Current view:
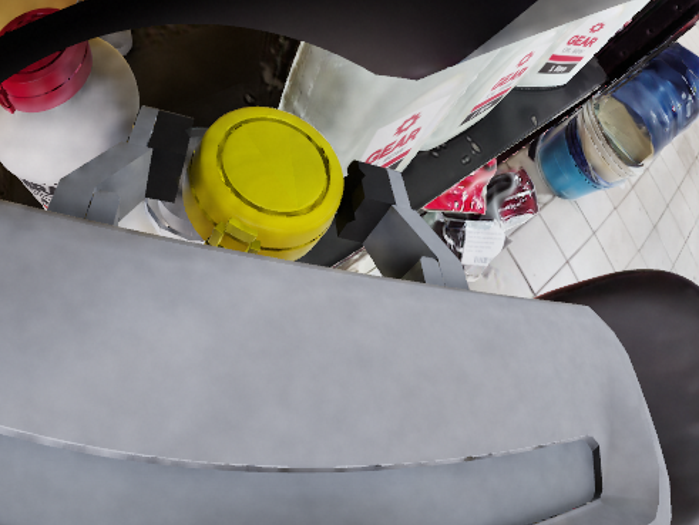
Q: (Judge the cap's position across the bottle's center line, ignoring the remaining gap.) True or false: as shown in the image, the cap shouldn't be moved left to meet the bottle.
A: False
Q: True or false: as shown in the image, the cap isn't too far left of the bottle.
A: True
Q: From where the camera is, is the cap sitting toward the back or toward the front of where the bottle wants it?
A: front
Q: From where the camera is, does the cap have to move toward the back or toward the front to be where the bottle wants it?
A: back
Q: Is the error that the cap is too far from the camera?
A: No
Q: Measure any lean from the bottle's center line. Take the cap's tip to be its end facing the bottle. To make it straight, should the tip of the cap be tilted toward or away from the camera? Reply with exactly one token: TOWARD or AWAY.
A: AWAY
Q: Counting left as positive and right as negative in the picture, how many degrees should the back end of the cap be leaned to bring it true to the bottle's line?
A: 8°
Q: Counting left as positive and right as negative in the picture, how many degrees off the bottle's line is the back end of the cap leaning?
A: -8°
